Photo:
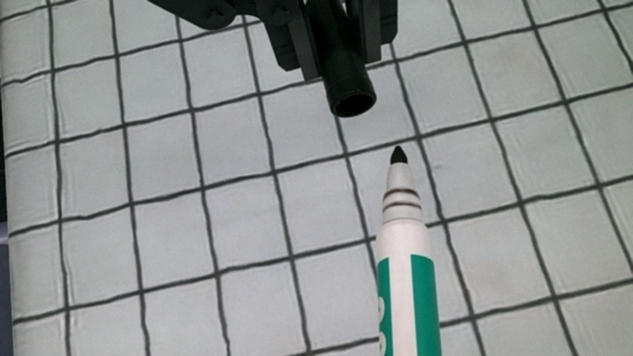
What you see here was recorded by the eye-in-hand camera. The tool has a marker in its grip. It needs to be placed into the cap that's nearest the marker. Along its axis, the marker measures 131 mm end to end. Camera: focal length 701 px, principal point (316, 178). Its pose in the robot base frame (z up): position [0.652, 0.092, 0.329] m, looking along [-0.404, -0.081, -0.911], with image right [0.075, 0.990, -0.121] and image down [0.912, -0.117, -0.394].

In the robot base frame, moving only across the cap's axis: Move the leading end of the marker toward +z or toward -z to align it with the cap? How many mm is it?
4.5 mm -z

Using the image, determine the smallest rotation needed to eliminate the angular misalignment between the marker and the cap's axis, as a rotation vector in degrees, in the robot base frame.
[-1, 7, 13]

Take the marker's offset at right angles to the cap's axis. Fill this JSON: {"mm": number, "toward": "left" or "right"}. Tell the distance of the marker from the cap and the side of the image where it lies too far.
{"mm": 9.3, "toward": "right"}

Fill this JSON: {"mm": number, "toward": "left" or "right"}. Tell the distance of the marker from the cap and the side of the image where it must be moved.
{"mm": 9.3, "toward": "left"}

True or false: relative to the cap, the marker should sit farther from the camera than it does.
True

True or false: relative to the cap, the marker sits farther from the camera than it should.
False

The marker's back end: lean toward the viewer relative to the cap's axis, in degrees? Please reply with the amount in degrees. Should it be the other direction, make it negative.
+9

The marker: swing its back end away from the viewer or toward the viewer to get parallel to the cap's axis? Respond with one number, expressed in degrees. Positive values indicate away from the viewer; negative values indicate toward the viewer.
+9

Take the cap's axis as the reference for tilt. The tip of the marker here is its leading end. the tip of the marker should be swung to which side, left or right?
left

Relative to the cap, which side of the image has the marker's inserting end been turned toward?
Right

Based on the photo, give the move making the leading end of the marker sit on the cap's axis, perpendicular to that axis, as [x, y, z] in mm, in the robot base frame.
[1.6, -8.8, -4.5]

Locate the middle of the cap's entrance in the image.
(353, 105)

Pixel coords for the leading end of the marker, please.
(397, 146)

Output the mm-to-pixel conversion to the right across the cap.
3.0

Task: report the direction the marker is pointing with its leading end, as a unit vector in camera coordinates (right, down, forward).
[0.01, -0.85, 0.52]

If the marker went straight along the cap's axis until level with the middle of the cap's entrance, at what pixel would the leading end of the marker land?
(379, 91)

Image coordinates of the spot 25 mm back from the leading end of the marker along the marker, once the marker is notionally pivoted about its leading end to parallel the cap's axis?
(422, 218)

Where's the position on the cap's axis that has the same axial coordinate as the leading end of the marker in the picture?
(371, 160)
